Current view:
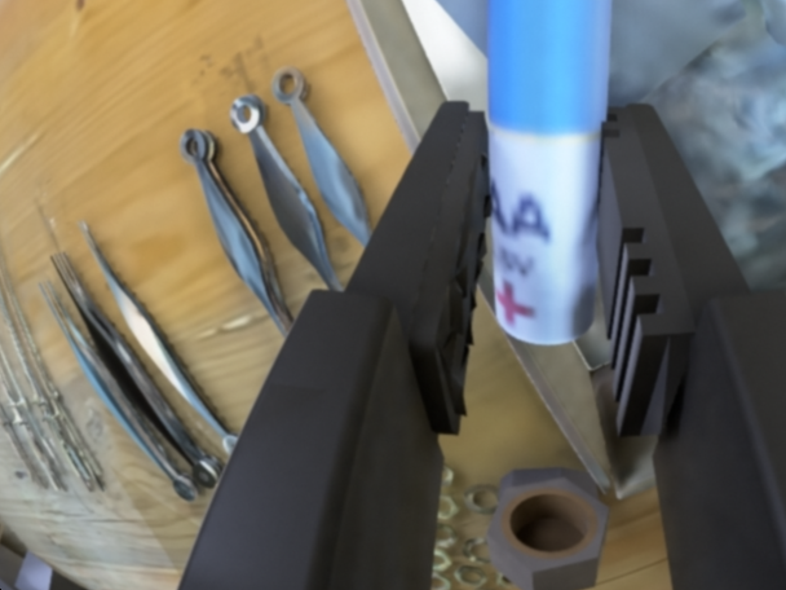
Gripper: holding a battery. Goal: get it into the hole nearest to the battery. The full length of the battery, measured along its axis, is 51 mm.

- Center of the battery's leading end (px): (545, 318)
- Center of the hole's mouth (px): (549, 522)
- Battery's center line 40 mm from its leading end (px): (549, 55)
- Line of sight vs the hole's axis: 31.5 degrees

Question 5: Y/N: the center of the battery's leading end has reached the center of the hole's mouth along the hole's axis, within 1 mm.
No
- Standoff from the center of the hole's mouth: 63 mm
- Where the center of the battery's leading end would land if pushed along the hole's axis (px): (547, 529)

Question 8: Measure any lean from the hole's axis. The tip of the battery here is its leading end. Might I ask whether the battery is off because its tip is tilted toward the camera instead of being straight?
No

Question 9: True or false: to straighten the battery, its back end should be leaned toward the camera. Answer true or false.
false

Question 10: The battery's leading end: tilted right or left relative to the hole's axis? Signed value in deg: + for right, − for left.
-0.4

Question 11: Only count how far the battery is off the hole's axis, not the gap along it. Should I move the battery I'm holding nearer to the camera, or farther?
I should move it farther.

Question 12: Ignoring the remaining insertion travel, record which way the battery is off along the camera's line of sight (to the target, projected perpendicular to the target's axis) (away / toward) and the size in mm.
Toward, 2 mm
